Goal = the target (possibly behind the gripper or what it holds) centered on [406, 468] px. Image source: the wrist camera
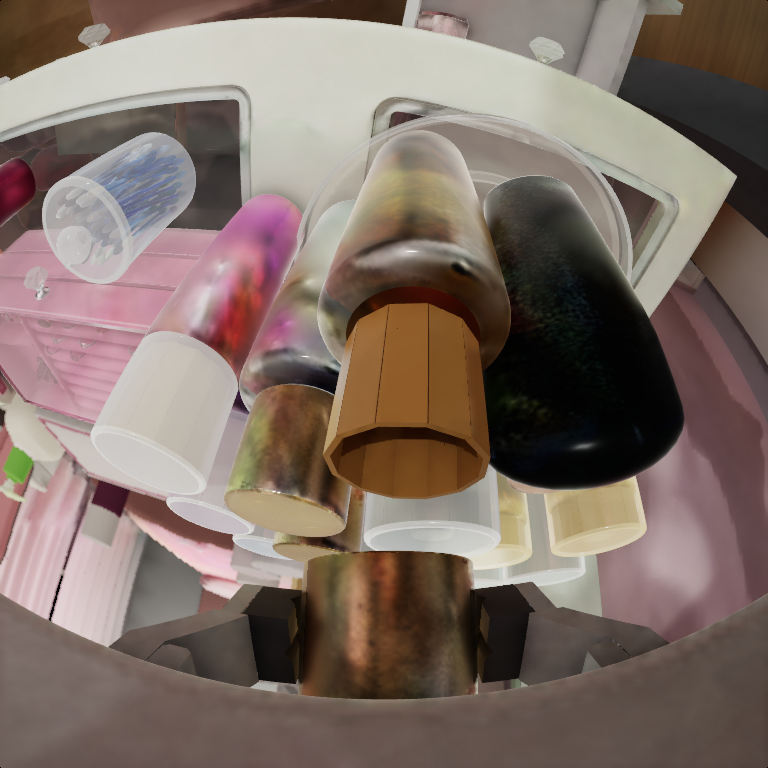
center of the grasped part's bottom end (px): (388, 568)
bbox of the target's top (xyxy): [323, 422, 488, 499]
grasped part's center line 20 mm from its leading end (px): (388, 649)
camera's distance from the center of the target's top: 7.7 cm
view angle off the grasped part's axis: 80°
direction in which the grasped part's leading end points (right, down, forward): [0.00, -0.78, 0.62]

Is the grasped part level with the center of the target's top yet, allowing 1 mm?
no
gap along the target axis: 16.5 mm
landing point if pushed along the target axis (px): (393, 506)

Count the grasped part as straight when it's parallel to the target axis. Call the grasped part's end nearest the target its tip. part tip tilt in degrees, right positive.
-4

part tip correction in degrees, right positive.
4

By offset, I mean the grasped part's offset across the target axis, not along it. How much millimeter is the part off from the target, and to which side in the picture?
2.6 mm to the left

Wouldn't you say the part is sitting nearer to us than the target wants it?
No

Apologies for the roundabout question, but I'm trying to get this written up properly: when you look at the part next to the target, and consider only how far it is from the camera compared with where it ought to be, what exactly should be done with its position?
Move it closer to the camera

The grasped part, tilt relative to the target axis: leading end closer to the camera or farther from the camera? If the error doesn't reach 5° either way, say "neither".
neither
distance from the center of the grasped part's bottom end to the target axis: 22.0 mm
